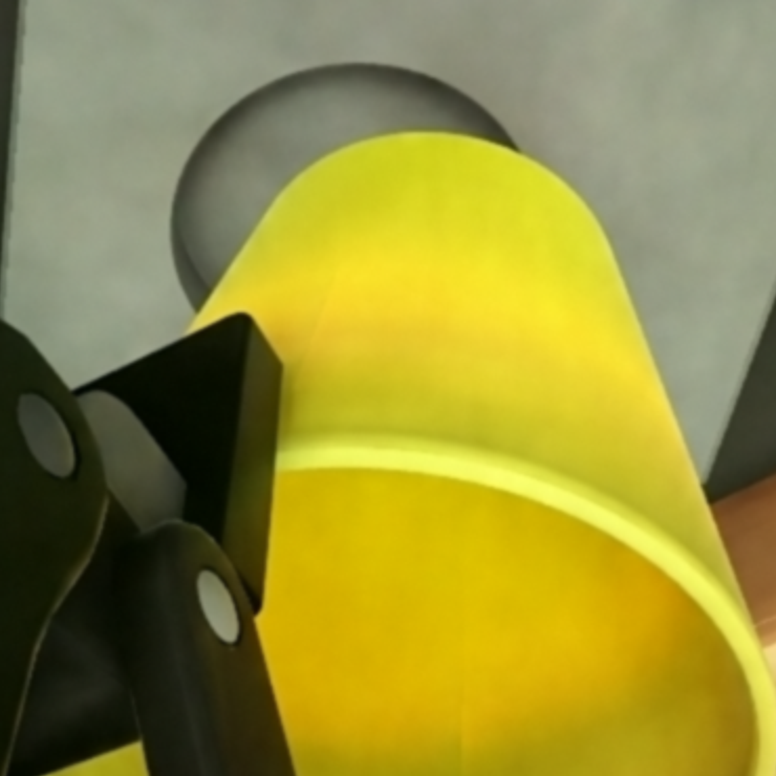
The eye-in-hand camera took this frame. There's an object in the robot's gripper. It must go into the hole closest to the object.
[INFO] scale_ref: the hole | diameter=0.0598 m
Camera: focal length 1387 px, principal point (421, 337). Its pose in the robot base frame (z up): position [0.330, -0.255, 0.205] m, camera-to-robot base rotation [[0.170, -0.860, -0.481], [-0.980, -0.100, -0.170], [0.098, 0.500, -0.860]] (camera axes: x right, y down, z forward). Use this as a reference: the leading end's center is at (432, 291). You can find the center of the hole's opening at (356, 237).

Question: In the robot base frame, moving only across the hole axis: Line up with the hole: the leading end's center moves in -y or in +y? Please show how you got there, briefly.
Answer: Move right ≈ -10.3 mm, along [0.31, -0.95, 0.00]
Move away from the camera ≈ -1.9 mm, along [-0.95, -0.31, 0.00]
y: -10.3 × -0.95 + -1.9 × -0.31 = 10.4 mm
Answer: +y
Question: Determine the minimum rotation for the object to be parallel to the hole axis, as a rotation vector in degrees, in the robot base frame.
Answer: [9, 6, 0]
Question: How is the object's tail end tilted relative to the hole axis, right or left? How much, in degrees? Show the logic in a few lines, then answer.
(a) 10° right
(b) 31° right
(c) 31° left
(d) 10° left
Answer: Leading end at (432, 291)
50 mm back along its center line: (405, 511)
If it were straight, that would be at (476, 487)
The difference has a component of 74.4 px left
At about 8.25 px/mm, that's 74.4 / 8.25 = 9.0 mm
Its tail end leans asin(9.0 / 50) = 10° that way, so its leading end points right
Answer: d
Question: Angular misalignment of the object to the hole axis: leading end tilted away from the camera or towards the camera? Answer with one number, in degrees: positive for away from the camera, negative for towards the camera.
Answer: -3
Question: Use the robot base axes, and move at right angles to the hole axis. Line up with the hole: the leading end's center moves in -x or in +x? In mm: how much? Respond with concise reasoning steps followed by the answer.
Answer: Move right ≈ -10.3 mm, along [0.31, -0.95, 0.00]
Move away from the camera ≈ -1.9 mm, along [-0.95, -0.31, 0.00]
x: -10.3 × 0.31 + -1.9 × -0.95 = -1.4 mm
Answer: 1.4 mm -x
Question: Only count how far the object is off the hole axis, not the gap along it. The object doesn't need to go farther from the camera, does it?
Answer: No, it doesn't.
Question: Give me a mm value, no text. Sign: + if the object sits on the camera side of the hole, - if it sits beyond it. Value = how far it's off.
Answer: -1.9
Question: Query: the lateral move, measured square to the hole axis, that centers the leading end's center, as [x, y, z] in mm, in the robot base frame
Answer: [-1.4, 10.4, 0.0]
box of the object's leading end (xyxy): [252, 127, 617, 433]
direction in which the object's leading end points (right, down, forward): [0.07, -0.56, 0.82]
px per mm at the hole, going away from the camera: 5.5
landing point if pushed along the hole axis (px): (420, 236)
